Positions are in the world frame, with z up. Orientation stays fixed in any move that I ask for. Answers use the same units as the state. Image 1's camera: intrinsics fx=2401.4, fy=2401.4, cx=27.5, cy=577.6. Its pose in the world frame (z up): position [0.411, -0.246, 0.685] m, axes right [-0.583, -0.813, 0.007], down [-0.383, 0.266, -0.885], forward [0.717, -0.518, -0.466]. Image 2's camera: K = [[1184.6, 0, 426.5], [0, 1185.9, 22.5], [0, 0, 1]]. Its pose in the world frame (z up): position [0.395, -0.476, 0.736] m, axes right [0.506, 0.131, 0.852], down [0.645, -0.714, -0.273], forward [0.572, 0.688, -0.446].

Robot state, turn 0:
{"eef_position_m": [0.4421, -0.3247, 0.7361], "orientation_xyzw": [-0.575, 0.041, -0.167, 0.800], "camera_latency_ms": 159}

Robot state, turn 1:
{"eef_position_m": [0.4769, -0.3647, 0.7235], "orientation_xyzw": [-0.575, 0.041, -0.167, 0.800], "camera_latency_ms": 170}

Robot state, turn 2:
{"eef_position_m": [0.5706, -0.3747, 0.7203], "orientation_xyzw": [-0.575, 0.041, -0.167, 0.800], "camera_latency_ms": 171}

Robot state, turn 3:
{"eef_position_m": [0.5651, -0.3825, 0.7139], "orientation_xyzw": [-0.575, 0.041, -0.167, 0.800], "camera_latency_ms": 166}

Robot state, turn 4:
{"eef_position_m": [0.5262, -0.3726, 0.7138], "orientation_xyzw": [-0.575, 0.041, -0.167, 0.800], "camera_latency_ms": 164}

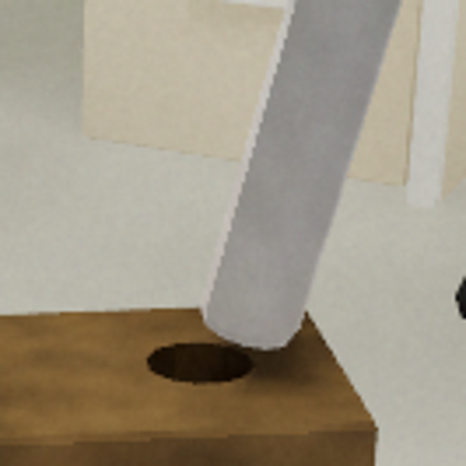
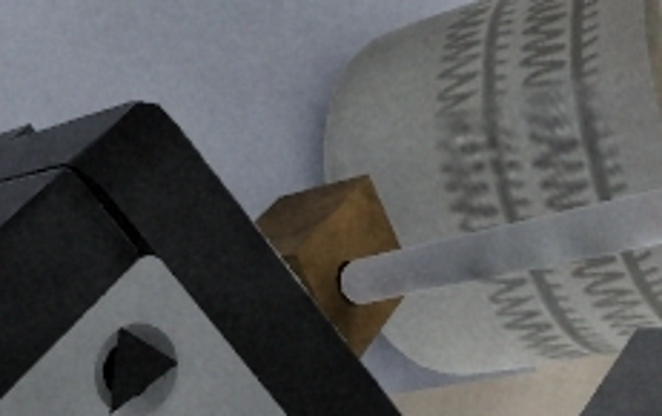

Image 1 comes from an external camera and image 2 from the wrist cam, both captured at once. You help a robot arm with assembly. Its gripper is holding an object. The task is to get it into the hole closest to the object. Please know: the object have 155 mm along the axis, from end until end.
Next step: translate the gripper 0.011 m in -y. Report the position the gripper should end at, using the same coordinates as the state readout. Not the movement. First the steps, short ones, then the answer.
Now at [0.5262, -0.3726, 0.7138]
Move by [0.0000, -0.0110, 0.0000]
x: 0.5262 + 0.0000 = 0.5262
y: -0.3726 - 0.0110 = -0.3836
z: 0.7138 + 0.0000 = 0.7138
Answer: [0.5262, -0.3836, 0.7138]

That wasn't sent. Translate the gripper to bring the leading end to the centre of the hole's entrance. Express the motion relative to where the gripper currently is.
[0.0028, 0.0021, -0.0031]

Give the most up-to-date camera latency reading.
164 ms

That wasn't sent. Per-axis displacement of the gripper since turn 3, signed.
[-0.0389, 0.0099, -0.0001]

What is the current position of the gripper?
[0.5262, -0.3726, 0.7138]
